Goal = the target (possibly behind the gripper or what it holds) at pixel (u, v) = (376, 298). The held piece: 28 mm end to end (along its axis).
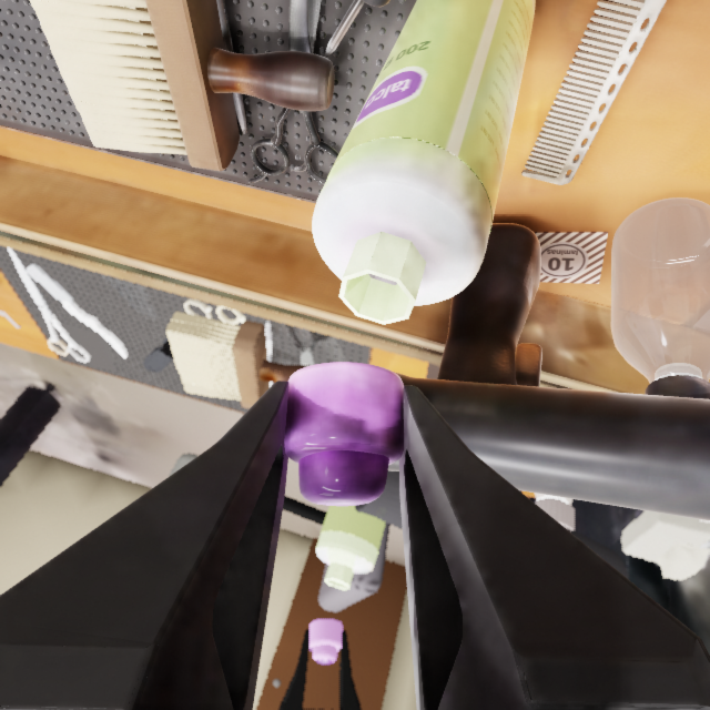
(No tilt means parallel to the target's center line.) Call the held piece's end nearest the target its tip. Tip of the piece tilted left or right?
Left
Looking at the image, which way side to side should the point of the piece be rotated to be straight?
Right
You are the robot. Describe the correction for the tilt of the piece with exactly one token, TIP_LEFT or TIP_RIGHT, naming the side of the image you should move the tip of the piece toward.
TIP_RIGHT
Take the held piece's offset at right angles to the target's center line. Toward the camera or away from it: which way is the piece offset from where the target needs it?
Toward
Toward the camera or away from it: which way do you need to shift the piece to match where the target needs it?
Away
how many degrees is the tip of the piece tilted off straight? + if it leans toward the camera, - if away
+8.6°
